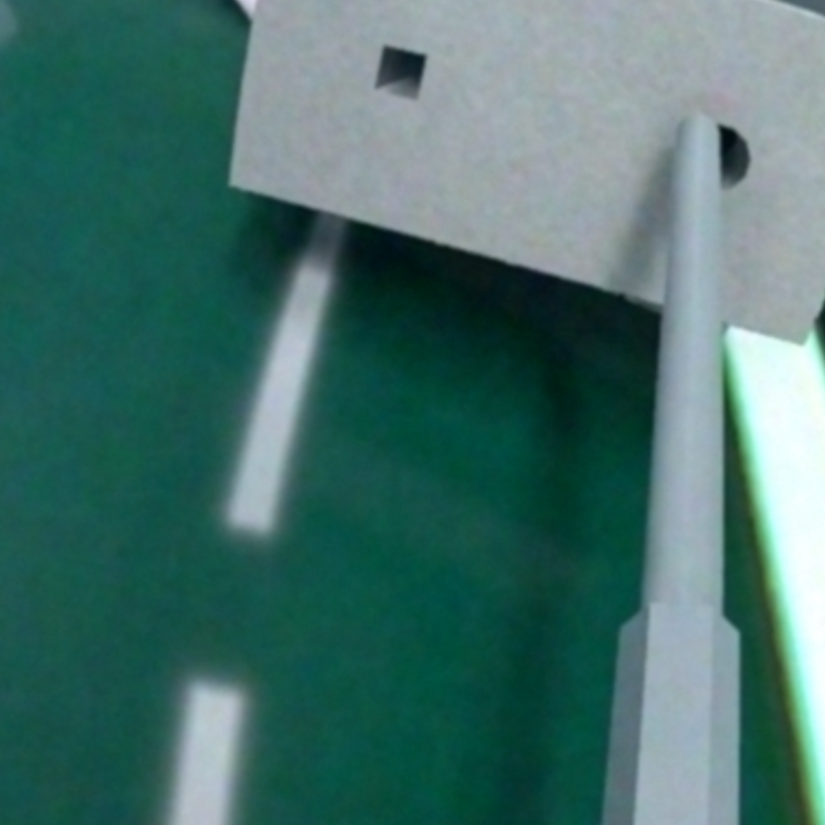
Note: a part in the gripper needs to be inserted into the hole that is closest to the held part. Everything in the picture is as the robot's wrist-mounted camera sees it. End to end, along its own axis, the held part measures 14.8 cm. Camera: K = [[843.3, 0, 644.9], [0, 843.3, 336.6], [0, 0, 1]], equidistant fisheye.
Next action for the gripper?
Tilt the part's back end 17° toward the top of the picture, pivoting on its leading end. Shift the part 3.3 mm right and 5.7 mm toward the bottom of the picture. Then slide it straight in.
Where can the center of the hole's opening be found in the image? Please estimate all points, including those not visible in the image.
[715, 158]
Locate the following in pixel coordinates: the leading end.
[697, 132]
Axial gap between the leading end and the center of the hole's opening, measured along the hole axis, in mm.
Can't tell exactly from nearly end-on: roughly 0 to 11 mm. A side view would settle it.
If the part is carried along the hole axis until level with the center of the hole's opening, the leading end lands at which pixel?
[696, 125]
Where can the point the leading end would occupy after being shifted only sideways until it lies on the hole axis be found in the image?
[716, 166]
